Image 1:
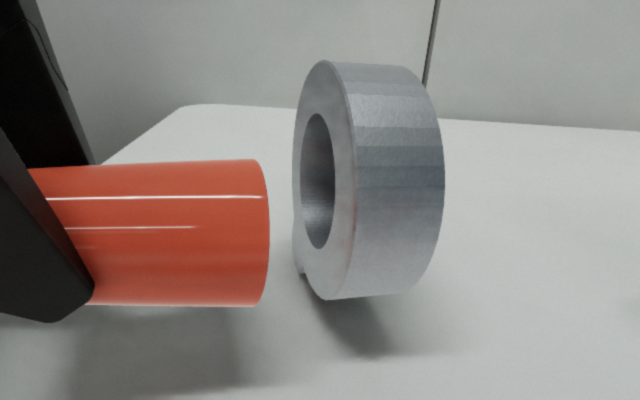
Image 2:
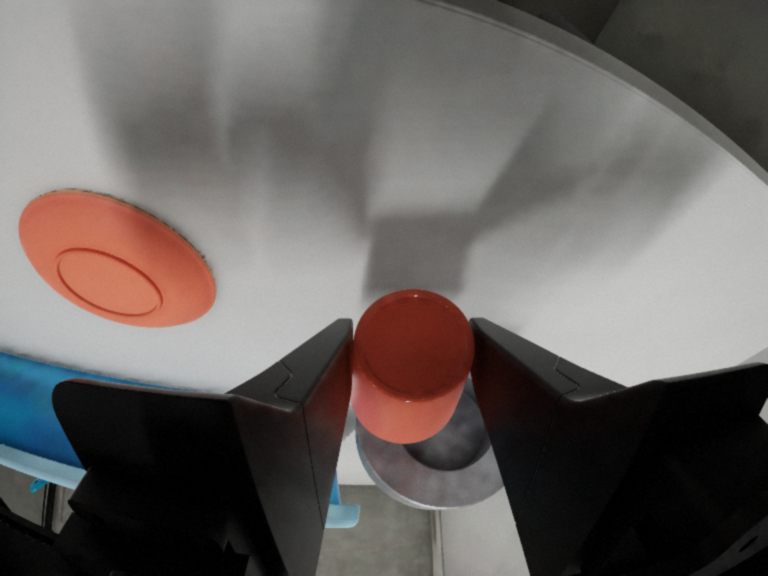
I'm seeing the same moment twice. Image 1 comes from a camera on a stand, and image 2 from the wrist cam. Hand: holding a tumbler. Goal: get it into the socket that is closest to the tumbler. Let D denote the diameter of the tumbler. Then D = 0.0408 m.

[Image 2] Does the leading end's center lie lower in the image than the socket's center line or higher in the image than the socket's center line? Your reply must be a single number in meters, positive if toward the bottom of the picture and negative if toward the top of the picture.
-0.0059
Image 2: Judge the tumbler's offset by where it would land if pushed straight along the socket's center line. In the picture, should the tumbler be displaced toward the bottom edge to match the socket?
Yes
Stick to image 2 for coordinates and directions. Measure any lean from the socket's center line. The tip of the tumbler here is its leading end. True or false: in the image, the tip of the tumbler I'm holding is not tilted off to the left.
True
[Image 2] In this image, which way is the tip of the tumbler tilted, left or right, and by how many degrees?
Right, 4.9 degrees
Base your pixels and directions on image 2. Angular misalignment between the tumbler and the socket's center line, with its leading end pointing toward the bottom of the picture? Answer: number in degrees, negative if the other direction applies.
-4.8
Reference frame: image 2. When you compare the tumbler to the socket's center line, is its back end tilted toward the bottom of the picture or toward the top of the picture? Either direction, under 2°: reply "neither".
down
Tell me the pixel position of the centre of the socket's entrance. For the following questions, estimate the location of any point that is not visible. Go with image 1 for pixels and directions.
(314, 181)
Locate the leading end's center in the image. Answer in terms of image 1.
(251, 231)
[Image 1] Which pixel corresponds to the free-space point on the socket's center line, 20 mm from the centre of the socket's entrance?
(255, 182)
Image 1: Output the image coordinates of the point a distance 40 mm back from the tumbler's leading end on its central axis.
(89, 234)
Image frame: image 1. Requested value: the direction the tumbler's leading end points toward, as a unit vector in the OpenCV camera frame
[0.93, 0.01, 0.37]
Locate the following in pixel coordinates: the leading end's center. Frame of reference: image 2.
(404, 390)
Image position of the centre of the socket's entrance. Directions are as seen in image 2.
(447, 419)
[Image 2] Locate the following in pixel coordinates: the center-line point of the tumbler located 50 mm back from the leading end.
(414, 346)
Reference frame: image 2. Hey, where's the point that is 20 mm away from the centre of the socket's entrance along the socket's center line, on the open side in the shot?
(459, 407)
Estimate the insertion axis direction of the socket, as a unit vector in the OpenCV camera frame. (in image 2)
[-0.09, 0.54, 0.84]
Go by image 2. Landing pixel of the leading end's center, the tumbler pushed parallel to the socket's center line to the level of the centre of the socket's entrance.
(396, 406)
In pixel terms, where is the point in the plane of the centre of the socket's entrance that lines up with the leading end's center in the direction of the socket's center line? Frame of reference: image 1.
(331, 227)
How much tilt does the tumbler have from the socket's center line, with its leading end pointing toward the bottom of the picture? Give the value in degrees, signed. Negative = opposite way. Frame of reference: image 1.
+2.3
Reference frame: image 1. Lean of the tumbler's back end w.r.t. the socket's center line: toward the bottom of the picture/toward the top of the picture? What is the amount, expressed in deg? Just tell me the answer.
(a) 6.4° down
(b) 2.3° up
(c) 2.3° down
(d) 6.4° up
b
